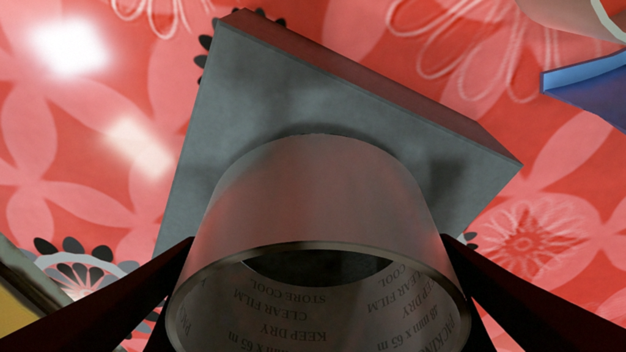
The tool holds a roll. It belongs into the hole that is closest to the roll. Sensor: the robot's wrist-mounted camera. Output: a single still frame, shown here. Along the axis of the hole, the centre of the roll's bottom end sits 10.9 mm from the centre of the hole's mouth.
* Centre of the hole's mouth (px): [317, 223]
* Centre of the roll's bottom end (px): [317, 227]
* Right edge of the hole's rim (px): [415, 223]
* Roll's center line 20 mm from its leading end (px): [317, 269]
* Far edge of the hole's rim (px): [316, 288]
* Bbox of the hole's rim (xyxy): [218, 133, 416, 288]
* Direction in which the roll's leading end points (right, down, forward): [0.01, -0.59, 0.81]
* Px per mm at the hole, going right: 2.3
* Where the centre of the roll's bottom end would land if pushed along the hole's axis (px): [317, 210]
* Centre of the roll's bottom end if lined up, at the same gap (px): [317, 240]
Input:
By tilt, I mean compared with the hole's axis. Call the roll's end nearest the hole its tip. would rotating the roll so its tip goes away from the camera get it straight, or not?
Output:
yes
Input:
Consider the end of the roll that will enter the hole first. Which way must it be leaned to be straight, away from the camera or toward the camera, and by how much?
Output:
Away from the camera, 5°
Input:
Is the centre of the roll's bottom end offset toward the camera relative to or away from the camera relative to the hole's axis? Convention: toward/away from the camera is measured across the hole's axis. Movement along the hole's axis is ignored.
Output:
Toward
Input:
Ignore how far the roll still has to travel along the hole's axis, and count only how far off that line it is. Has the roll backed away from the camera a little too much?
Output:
No
